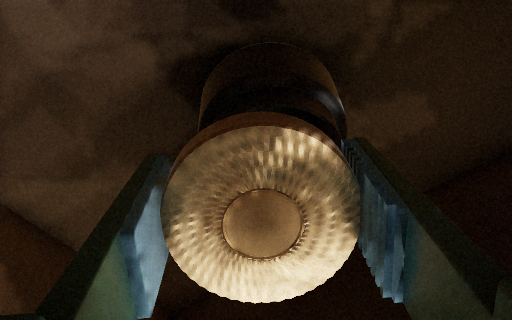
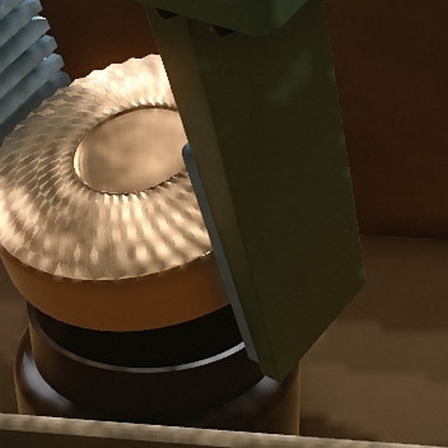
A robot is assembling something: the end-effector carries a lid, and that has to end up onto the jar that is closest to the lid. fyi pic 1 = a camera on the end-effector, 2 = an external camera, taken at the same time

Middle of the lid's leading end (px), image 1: [260, 201]
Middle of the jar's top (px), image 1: [275, 162]
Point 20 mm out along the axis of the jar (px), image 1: [280, 204]
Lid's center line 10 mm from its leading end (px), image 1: [262, 218]
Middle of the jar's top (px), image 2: [153, 294]
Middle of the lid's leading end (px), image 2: [157, 208]
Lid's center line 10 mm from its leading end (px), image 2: [142, 165]
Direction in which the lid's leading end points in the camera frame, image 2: [0.26, 0.65, 0.72]
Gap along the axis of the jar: 22.4 mm
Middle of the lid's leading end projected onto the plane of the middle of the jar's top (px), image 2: [163, 316]
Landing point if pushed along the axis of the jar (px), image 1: [257, 154]

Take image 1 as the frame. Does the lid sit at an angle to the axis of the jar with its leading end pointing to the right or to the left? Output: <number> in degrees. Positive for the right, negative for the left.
-1.2

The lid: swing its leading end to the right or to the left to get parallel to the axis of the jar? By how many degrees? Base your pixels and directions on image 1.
Right, 1.2°

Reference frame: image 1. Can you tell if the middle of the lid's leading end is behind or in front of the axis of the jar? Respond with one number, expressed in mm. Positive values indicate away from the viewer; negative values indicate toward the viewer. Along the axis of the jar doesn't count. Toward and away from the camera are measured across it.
-4.2

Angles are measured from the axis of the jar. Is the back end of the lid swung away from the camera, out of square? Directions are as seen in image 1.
No

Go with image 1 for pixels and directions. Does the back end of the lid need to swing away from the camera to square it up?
Yes
